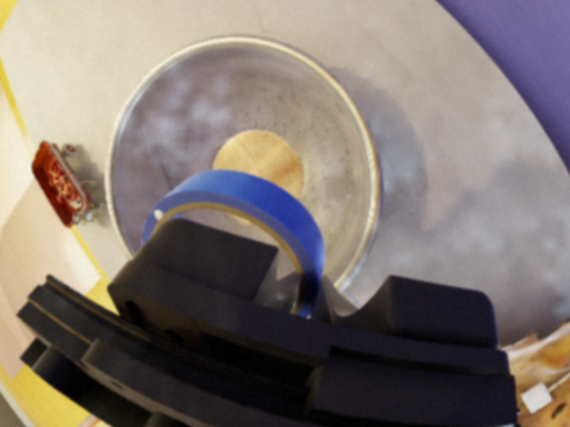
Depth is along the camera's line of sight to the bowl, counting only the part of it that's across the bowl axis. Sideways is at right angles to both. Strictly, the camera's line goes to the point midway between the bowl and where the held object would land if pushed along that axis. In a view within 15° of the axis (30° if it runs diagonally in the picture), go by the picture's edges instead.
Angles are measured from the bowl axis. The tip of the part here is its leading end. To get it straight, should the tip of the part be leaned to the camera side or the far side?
Lean it 9° to the far side.
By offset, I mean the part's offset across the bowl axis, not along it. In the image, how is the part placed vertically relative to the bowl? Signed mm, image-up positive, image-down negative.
-35.9 mm
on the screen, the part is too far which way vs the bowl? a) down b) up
a
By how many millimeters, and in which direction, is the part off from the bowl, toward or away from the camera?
3.2 mm toward the camera
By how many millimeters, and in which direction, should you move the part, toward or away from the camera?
3.2 mm away from the camera
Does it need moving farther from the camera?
Yes.
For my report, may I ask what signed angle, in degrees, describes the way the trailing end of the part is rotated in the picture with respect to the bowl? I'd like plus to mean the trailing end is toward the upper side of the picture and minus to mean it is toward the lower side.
-15°
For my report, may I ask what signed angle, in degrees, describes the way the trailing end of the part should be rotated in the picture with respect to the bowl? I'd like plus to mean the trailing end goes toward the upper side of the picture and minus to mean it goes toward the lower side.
+15°
